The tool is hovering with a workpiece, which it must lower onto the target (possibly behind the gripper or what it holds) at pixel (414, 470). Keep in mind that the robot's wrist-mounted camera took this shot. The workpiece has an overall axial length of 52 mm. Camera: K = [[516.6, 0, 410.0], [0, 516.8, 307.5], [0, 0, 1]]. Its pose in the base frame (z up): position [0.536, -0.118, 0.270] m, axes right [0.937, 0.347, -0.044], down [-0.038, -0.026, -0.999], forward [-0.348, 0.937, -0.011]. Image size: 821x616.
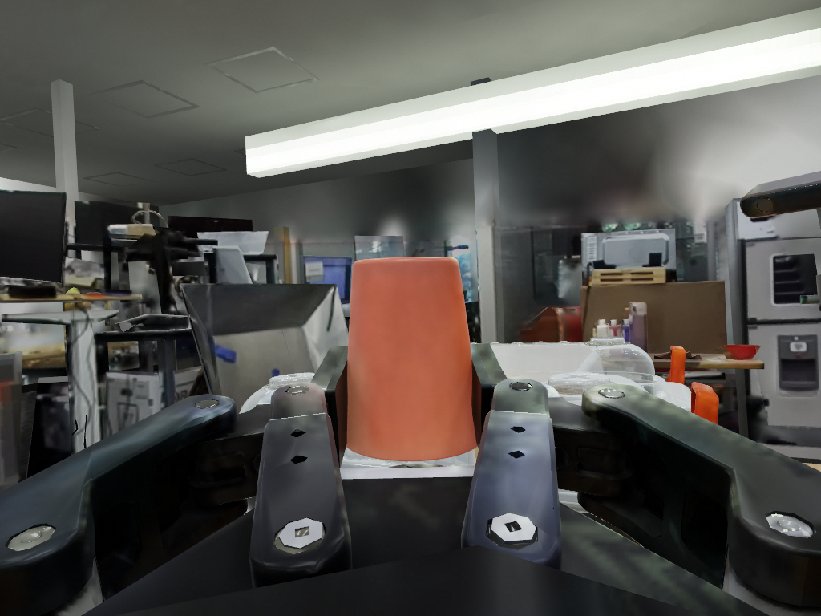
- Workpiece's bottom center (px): (412, 438)
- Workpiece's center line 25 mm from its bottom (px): (409, 353)
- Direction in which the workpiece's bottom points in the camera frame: [0.04, 1.00, 0.07]
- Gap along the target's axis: 10.2 mm
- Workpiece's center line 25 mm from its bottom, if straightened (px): (408, 353)
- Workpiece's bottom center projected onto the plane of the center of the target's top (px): (414, 473)
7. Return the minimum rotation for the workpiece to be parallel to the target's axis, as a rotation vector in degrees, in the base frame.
[-3, -1, 0]
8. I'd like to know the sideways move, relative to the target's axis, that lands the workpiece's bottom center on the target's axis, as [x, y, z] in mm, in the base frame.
[-0.7, 2.3, 0.0]
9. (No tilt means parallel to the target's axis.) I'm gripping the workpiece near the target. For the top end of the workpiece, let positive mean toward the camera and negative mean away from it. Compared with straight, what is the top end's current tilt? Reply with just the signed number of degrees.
3
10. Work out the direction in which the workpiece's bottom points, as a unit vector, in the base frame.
[-0.02, 0.05, -1.00]
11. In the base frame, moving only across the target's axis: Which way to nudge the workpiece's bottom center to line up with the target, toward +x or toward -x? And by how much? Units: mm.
-x, 0.7 mm
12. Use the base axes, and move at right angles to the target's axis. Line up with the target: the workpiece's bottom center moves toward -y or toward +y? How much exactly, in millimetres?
+y, 2.3 mm
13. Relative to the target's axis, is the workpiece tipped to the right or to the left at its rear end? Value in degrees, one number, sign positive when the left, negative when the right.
0
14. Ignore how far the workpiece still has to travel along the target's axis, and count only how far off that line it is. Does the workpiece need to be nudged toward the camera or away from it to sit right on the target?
Away from it
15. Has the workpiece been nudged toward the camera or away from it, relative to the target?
Toward it
